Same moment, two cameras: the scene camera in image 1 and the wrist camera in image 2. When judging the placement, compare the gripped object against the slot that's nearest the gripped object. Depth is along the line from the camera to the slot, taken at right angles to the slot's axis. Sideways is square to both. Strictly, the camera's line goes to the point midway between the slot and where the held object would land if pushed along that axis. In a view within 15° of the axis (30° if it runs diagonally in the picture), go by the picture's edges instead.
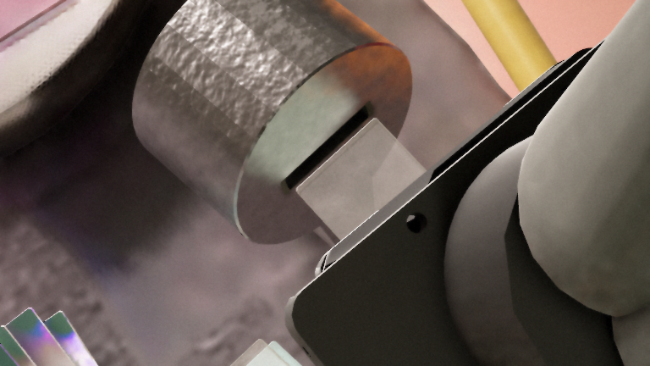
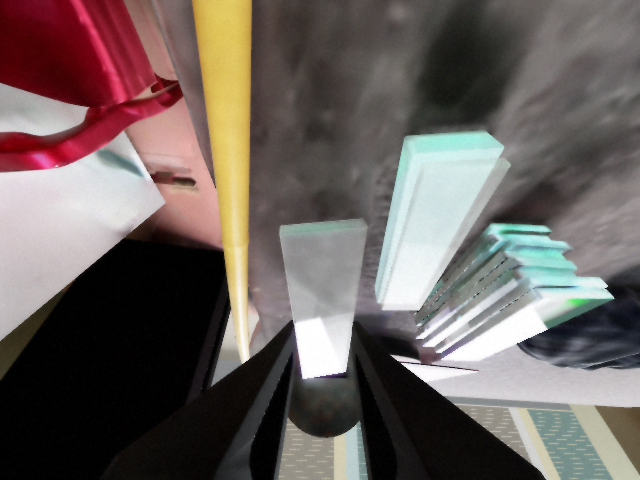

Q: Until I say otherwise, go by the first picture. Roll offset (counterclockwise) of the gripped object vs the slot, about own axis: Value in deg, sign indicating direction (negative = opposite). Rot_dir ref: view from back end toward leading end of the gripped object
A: 10
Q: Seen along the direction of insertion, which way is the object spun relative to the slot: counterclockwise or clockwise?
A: It's spun counterclockwise.
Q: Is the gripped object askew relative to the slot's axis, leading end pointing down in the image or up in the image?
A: Up
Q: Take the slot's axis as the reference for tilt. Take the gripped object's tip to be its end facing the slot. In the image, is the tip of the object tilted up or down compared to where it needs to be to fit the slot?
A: up
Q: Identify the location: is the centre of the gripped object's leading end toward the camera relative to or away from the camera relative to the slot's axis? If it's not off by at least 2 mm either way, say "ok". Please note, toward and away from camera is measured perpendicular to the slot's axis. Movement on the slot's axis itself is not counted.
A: ok
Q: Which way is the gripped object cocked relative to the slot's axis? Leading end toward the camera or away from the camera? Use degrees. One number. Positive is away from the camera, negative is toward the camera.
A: -10
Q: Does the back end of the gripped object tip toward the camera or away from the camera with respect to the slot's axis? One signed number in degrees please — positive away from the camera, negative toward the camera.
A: 10
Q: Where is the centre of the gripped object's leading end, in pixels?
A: [336, 155]
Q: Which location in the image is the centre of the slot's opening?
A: [327, 147]
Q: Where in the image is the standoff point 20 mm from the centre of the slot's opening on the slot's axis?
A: [378, 189]
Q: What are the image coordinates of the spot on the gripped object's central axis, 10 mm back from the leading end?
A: [360, 181]
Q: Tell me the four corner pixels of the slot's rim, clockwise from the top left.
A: [284, 179], [365, 104], [369, 116], [289, 190]
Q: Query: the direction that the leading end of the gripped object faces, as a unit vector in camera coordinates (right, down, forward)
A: [-0.65, -0.70, 0.31]
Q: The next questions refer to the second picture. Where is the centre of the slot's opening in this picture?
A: [324, 372]
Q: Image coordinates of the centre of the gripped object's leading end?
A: [324, 371]
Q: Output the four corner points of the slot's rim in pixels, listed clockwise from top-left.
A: [302, 366], [346, 367], [346, 377], [301, 377]
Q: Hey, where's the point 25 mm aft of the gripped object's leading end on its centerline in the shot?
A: [323, 354]
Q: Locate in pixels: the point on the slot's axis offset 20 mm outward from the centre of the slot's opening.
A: [321, 365]
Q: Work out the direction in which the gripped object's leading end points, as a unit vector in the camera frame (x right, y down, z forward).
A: [0.01, 0.80, 0.60]
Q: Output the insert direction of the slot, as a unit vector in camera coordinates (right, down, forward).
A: [0.09, 0.66, 0.74]
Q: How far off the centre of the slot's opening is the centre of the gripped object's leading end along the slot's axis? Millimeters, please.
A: 3.7 mm
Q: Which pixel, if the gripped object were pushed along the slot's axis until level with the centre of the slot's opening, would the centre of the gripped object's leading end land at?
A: [324, 372]
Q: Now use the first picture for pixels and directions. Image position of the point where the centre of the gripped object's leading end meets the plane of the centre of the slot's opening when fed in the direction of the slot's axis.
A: [326, 147]
